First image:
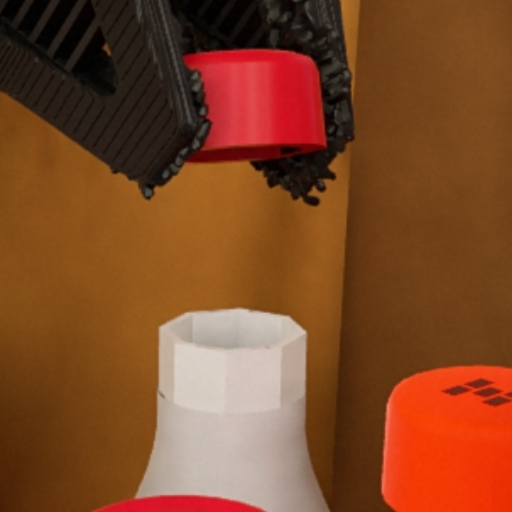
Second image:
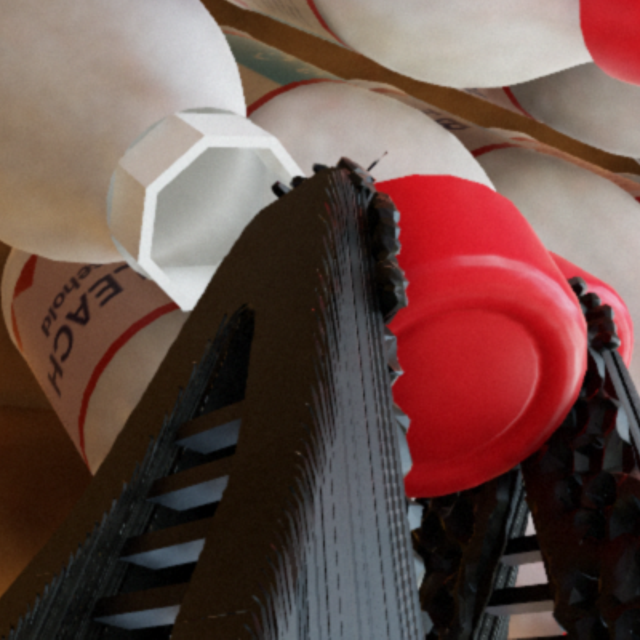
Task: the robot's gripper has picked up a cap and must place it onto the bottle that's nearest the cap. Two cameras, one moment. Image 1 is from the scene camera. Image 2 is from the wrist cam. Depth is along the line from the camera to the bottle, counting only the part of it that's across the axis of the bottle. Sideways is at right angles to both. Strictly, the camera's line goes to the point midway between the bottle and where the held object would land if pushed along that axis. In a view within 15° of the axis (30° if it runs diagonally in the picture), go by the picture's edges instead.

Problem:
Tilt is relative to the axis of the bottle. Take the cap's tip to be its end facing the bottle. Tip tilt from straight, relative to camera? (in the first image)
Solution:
18° toward the camera.

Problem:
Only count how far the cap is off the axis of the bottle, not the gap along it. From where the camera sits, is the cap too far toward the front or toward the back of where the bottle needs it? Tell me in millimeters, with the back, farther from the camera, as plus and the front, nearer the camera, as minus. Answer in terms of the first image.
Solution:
-6.3 mm

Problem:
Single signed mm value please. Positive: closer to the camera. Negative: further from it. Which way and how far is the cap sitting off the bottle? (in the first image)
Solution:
6.3

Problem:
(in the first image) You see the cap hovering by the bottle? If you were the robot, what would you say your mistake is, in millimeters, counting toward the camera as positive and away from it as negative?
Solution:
+6.3 mm

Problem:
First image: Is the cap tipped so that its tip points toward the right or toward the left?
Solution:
Its tip points toward the right.

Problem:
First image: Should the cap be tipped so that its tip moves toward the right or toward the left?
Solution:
Its tip should move toward the left.
